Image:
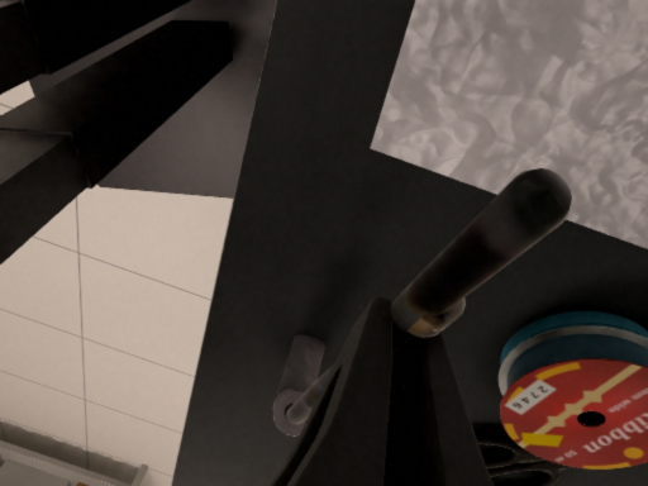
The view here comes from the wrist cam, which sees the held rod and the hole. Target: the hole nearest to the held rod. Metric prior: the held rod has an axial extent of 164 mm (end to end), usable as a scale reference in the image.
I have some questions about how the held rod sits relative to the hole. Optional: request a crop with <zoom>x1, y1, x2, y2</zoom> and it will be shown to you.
<zoom>220, 356, 350, 486</zoom>
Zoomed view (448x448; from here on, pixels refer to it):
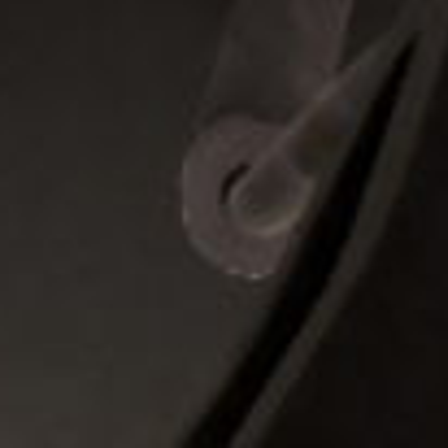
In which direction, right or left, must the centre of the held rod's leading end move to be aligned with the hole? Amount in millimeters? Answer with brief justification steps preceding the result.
Leading end at (256, 208), hole at (256, 198)
Gap along the axis ≈ 10.3 mm
Pushed straight in, it lands at (252, 202)
Its miss has a component of 3.6 px left
Scale that way ≈ 8.05 px/mm
Offset = 3.6 / 8.05 = 0.4 mm
So: 0.4 mm right
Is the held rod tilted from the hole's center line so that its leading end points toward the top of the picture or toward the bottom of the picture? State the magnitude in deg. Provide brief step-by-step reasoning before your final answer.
Leading end at (256, 208)
30 mm back along its center line: (310, 160)
If it were straight, that would be at (270, 231)
The difference has a component of 70.6 px toward the top of the picture
At about 10.35 px/mm, that's 70.6 / 10.35 = 6.8 mm
Its tail end leans asin(6.8 / 30) = 13° that way, so its leading end points toward the bottom of the picture
So: 13° down
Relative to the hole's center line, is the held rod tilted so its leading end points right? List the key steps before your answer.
Leading end at (256, 208)
30 mm back along its center line: (310, 160)
If it were straight, that would be at (270, 231)
The difference has a component of 40.1 px right
At about 9.78 px/mm, that's 40.1 / 9.78 = 4.1 mm
Its tail end leans asin(4.1 / 30) = 8° that way, so its leading end points left
So: No
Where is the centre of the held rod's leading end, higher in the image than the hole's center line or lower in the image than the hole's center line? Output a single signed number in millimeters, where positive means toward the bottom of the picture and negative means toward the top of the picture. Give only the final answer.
0.5
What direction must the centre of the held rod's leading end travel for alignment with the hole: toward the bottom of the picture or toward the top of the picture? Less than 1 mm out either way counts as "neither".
neither
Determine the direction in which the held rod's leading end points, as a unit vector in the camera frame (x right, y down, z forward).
[-0.23, 0.47, 0.85]
